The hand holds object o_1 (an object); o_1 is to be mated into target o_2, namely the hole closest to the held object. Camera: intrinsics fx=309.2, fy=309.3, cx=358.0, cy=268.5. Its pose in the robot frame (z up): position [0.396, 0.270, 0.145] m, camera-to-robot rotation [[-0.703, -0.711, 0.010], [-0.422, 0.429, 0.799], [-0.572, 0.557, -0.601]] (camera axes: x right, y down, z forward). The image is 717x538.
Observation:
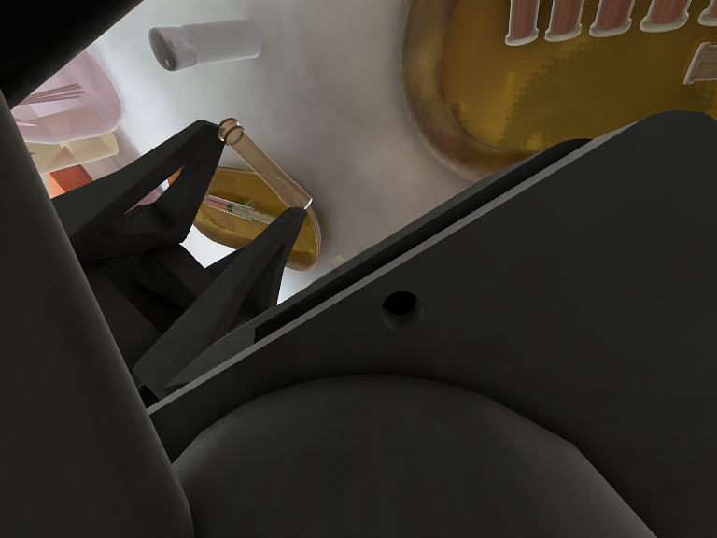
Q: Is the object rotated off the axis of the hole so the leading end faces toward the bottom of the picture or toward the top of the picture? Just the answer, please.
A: up

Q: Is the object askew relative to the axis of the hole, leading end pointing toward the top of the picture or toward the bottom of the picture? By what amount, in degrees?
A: 16° up

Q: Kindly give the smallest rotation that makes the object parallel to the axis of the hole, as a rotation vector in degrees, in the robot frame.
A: [-1, -10, 12]

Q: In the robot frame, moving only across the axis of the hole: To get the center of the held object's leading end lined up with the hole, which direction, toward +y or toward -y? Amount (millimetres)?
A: 11.4 mm -y

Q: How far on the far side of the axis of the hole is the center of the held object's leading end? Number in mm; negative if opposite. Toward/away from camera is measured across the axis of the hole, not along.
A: 9.5

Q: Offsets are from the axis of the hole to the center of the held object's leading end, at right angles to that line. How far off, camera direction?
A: 9.5 mm too far from the camera.

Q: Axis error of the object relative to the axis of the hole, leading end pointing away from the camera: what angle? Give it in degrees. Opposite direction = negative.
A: -4

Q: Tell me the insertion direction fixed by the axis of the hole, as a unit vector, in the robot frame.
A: [1.00, 0.00, 0.06]

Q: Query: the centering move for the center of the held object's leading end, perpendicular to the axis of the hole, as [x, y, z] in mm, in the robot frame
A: [0.0, -11.4, 0.8]
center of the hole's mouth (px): (303, 206)
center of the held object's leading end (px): (335, 256)
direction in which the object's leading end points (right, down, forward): [-0.52, -0.85, -0.09]

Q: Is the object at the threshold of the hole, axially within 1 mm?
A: no
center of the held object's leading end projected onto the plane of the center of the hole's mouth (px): (297, 221)
